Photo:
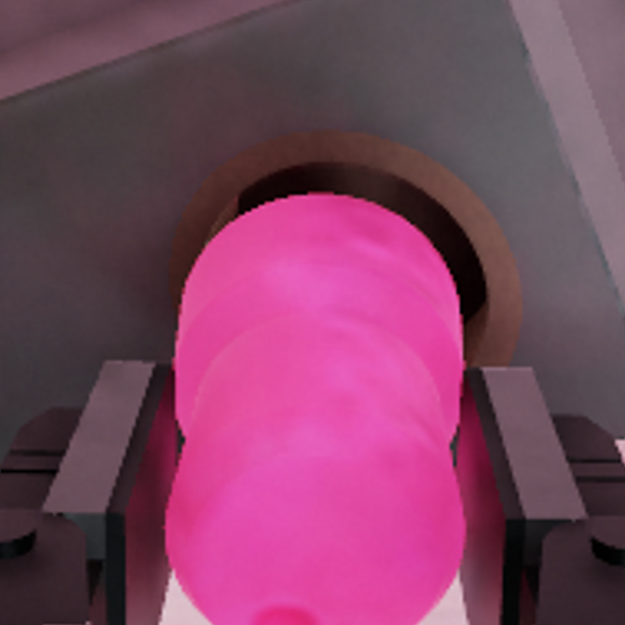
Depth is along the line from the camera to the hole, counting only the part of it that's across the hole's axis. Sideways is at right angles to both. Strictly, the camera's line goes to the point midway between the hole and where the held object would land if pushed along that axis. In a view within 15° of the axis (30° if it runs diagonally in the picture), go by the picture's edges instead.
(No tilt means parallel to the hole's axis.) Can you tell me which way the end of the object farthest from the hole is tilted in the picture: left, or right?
Right

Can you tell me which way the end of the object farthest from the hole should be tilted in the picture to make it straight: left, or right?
Left

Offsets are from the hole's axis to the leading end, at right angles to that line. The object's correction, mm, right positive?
1.6 mm

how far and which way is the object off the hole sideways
1.6 mm left

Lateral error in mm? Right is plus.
-1.6 mm

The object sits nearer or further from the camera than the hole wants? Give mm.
Further, 0.8 mm.

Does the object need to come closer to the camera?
Yes.

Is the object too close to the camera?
No.
